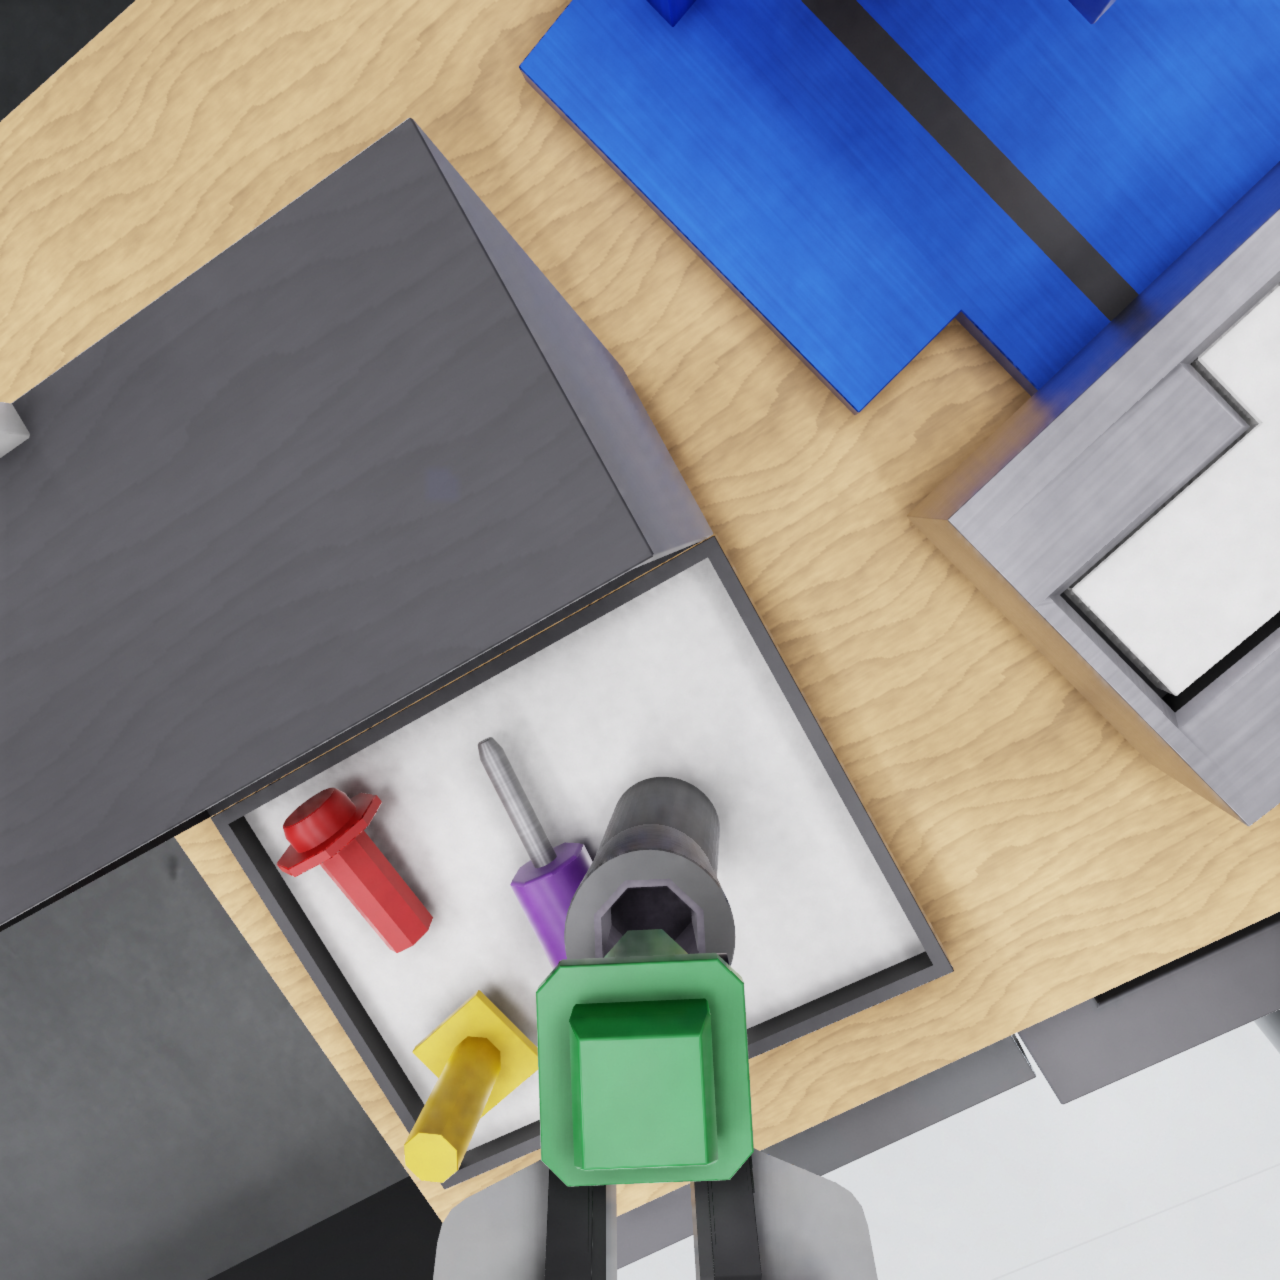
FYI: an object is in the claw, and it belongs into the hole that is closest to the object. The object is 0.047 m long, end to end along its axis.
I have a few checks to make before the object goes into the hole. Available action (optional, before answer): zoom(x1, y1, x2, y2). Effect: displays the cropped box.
zoom(460, 840, 750, 1130)
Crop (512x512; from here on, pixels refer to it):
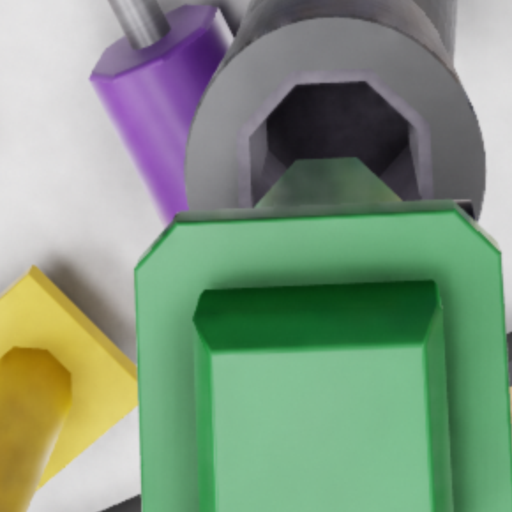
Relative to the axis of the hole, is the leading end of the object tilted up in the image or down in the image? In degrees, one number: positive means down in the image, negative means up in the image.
-1.1
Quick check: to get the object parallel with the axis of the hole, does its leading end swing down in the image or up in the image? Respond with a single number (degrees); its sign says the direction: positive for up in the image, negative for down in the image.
-1.1
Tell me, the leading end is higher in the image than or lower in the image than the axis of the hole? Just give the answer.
lower
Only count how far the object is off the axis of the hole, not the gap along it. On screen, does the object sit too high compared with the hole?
No
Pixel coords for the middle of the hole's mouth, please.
[334, 169]
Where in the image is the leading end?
[329, 233]
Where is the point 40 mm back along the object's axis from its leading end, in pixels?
[323, 416]
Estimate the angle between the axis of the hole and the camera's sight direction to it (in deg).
12.0 deg
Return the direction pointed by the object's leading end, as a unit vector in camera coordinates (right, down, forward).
[0.02, 0.11, 0.99]
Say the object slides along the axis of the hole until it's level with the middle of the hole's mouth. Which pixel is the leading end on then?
[331, 204]
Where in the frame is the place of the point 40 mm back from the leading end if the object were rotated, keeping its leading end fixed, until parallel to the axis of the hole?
[322, 403]
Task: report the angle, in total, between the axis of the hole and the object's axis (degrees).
1.1 deg
